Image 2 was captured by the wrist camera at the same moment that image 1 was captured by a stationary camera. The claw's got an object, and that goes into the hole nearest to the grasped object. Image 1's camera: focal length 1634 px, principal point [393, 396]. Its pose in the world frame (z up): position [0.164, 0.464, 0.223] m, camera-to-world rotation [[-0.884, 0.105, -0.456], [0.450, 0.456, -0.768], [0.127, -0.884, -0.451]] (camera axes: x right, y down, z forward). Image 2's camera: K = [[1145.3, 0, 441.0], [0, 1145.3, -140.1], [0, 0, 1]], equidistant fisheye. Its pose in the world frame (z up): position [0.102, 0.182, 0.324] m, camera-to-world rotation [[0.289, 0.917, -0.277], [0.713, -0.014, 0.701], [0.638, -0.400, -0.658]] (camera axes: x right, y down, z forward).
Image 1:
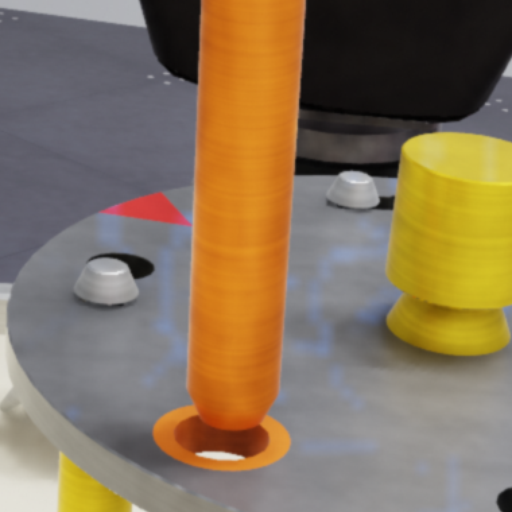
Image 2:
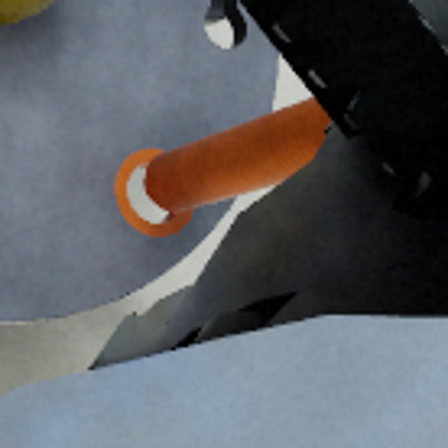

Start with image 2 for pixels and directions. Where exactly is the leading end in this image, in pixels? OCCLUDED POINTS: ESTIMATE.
[163, 184]
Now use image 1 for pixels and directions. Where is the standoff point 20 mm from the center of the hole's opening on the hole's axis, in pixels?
[235, 297]
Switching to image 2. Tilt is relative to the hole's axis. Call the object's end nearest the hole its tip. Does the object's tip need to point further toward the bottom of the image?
Yes
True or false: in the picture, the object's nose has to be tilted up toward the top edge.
False
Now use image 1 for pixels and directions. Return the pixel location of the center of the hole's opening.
[222, 436]
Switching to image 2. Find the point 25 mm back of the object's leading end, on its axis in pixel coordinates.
[224, 165]
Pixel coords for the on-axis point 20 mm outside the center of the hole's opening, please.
[203, 174]
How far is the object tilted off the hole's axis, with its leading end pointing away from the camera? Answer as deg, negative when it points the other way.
+1
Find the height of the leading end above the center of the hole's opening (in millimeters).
3.2
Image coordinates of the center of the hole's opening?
[155, 192]
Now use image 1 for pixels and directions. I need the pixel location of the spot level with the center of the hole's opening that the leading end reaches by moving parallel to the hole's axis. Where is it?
[229, 436]
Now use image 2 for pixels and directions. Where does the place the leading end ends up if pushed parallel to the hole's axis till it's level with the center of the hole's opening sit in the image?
[155, 187]
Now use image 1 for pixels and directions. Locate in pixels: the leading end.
[231, 414]
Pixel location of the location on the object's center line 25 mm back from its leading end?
[241, 236]
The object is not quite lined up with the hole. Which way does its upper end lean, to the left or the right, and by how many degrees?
To the left, 2°
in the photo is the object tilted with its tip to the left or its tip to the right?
right
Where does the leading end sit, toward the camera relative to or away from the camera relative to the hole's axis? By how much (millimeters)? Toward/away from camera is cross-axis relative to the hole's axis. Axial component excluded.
0.1 mm away
